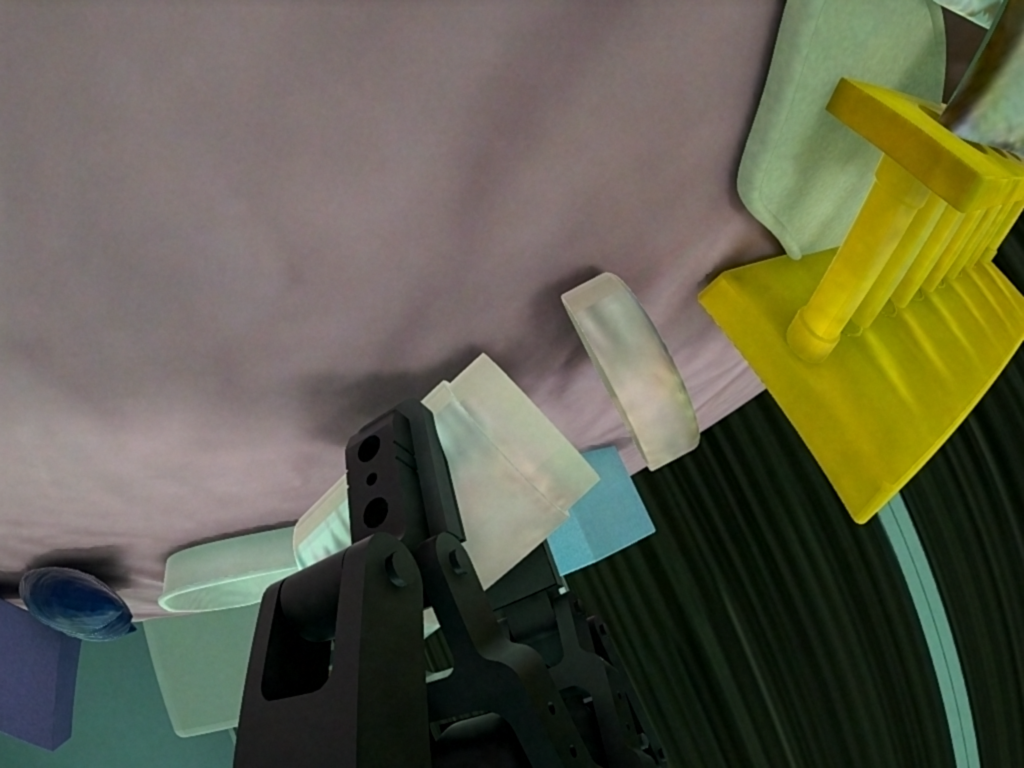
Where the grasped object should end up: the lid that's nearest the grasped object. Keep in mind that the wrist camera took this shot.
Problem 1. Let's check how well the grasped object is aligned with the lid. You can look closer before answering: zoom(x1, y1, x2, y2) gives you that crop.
zoom(320, 160, 700, 540)
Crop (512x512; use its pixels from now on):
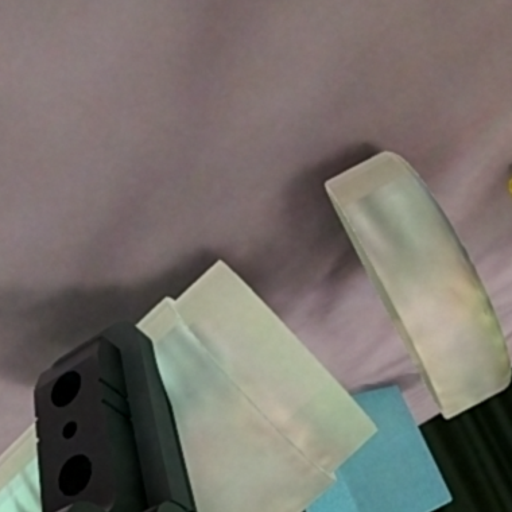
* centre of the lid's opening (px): (385, 300)
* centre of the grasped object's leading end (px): (298, 345)
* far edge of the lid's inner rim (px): (382, 302)
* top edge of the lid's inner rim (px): (327, 191)
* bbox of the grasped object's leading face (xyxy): [220, 260, 378, 429]
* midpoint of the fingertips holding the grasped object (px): (179, 428)
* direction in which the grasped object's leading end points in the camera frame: [0.73, -0.68, 0.03]
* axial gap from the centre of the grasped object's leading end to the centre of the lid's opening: 19.4 mm
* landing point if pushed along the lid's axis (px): (384, 300)
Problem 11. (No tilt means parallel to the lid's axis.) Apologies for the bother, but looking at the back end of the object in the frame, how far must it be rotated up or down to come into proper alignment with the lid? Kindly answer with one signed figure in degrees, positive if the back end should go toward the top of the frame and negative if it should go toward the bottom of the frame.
+16°
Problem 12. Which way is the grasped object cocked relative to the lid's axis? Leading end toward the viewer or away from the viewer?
away
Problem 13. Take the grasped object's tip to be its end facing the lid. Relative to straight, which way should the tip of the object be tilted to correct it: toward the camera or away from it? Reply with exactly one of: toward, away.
toward
